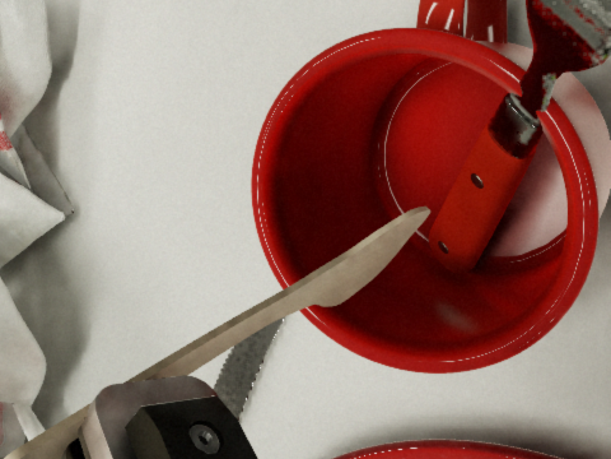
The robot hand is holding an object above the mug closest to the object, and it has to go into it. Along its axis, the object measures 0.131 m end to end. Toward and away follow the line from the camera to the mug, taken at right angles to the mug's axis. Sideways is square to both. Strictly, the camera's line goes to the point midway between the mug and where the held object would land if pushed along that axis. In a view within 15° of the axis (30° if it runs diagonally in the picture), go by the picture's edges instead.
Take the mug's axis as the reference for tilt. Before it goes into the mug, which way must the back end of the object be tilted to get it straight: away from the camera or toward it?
The back end must be tilted 6° toward the camera.
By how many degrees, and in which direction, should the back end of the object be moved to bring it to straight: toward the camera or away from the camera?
6°, toward the camera
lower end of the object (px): (408, 235)
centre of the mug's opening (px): (402, 207)
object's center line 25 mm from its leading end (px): (362, 262)
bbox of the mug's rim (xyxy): [264, 49, 573, 360]
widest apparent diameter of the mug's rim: 326 px
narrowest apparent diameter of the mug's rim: 295 px
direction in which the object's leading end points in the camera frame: [0.62, -0.18, 0.76]
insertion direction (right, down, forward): [0.55, -0.14, 0.82]
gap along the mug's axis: 3.2 mm
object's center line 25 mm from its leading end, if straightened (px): (370, 259)
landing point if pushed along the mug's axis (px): (412, 233)
